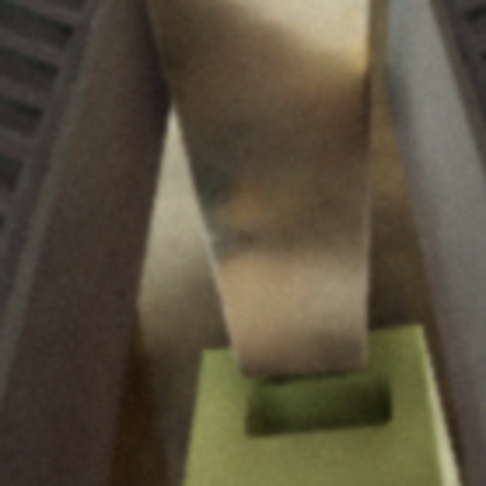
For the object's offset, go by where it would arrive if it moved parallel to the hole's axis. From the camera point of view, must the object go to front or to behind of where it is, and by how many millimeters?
To front, 8.5 mm
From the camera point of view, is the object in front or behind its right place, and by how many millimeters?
Behind, 8.5 mm
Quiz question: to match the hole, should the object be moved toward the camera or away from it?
Toward it
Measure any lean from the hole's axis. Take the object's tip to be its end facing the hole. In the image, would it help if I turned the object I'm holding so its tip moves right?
Yes
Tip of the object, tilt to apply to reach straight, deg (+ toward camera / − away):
12.2°
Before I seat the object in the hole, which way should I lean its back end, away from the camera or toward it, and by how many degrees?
Away from the camera, by 12.2 degrees.
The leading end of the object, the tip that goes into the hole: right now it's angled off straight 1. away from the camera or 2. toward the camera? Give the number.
1
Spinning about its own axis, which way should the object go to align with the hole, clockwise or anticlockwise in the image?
It should go clockwise.
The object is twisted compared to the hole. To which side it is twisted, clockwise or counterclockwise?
Counterclockwise
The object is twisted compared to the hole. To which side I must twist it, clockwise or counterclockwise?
Clockwise
